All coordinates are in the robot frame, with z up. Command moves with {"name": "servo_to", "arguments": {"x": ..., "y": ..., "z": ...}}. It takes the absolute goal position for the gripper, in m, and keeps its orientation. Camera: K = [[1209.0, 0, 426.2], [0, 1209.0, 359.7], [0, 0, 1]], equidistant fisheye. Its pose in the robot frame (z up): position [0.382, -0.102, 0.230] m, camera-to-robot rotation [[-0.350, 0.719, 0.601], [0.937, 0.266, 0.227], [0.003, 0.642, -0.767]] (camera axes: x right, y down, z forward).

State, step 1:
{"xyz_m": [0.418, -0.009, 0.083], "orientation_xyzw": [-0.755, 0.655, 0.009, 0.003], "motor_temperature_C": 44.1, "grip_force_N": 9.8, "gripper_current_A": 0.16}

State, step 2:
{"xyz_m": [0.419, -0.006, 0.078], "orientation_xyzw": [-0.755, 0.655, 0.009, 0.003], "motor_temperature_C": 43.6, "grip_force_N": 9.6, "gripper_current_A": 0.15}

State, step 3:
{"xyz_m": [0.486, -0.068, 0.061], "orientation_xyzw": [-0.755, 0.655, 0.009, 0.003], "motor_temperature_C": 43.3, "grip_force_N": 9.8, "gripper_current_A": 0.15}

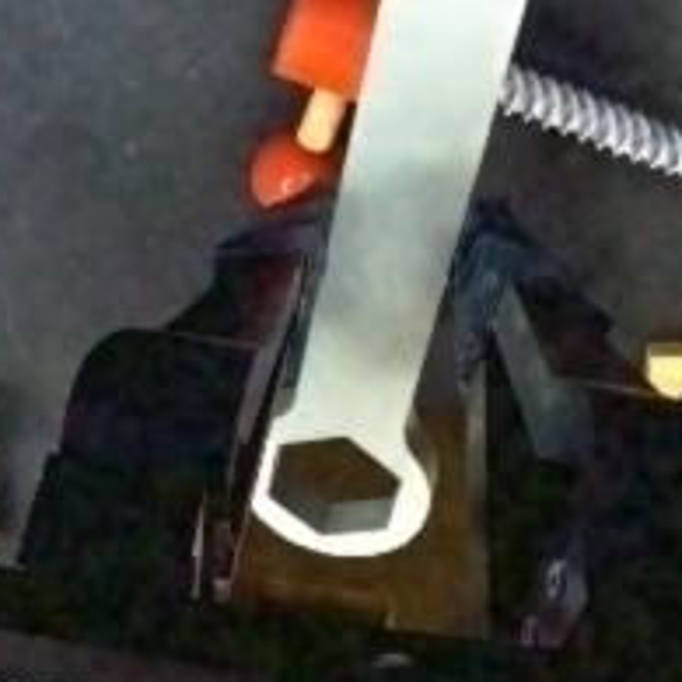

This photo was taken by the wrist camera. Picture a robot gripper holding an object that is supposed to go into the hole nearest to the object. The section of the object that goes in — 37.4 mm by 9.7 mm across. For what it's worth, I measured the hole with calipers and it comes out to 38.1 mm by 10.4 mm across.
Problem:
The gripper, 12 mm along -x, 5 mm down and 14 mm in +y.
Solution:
{"name": "servo_to", "arguments": {"x": 0.474, "y": -0.054, "z": 0.056}}
